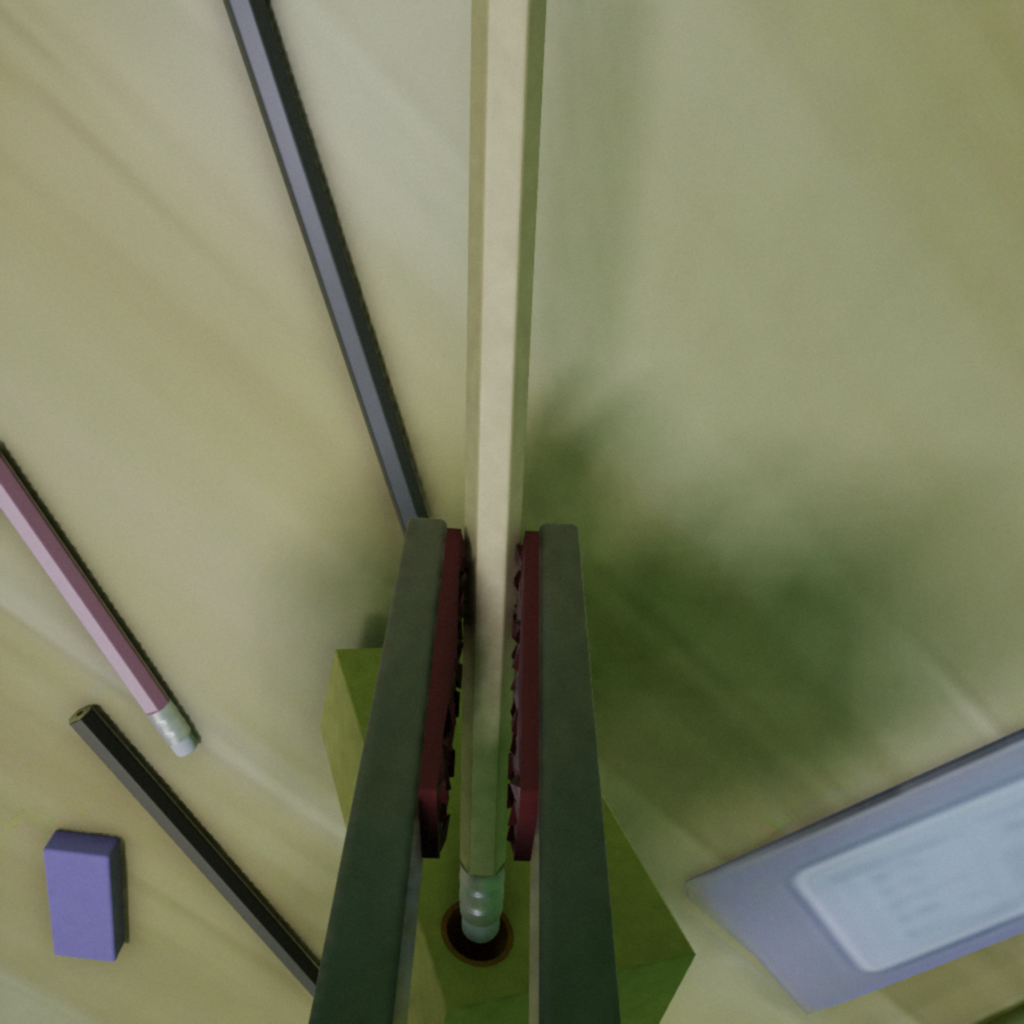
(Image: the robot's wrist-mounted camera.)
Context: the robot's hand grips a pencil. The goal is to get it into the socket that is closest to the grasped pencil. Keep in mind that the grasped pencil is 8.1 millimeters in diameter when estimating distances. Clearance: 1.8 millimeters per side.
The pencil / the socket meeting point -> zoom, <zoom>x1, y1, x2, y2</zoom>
<zoom>410, 820, 600, 1010</zoom>
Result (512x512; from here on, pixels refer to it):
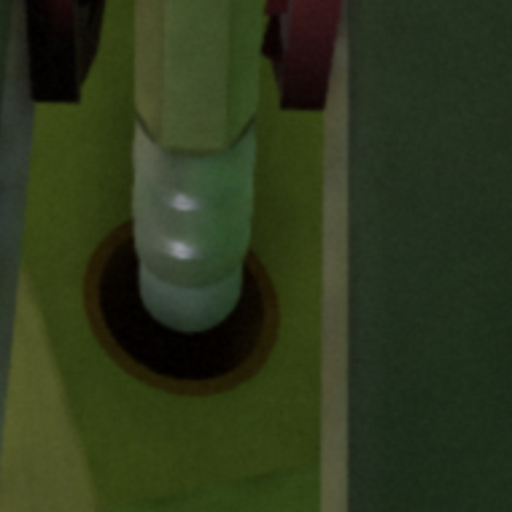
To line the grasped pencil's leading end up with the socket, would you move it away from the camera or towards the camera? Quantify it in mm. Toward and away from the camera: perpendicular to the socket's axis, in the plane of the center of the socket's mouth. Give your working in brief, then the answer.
Leading end at [190, 292], socket at [182, 300]
Gap along the axis ≈ 0.7 mm
Pushed straight in, it lands at [187, 299]
Its miss has a component of 3.8 px away from the camera
Scale that way ≈ 12.62 px/mm
Offset = 3.8 / 12.62 = 0.3 mm
Answer: towards, 0.3 mm
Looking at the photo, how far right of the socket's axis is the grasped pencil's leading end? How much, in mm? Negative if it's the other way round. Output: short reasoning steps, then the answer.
Leading end at [190, 292], socket at [182, 300]
Gap along the axis ≈ 0.7 mm
Pushed straight in, it lands at [187, 299]
Its miss has a component of 4.7 px right
Scale that way ≈ 14.67 px/mm
Offset = 4.7 / 14.67 = 0.3 mm
Answer: 0.3
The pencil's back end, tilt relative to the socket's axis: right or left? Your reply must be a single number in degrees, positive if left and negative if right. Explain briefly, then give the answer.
Leading end at [190, 292]
20 mm back along its center line: [196, 84]
If it were straight, that would be at [260, 91]
The difference has a component of 62.4 px left
At about 15.53 px/mm, that's 62.4 / 15.53 = 4.0 mm
Its back end leans asin(4.0 / 20) = 12° that way, so its leading end points right
Answer: 12
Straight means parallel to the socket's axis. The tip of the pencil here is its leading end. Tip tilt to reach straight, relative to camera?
3° toward the camera.
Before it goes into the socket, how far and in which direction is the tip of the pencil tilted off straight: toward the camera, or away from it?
3° away from the camera
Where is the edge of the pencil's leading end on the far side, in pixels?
[204, 249]
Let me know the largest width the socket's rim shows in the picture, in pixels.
173 px
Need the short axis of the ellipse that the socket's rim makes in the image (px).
147 px
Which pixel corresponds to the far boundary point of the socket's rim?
[205, 233]
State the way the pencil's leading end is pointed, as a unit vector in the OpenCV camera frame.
[-0.04, 0.89, 0.45]
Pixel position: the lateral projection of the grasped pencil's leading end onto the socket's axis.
[184, 293]
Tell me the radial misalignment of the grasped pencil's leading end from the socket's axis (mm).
0.4 mm
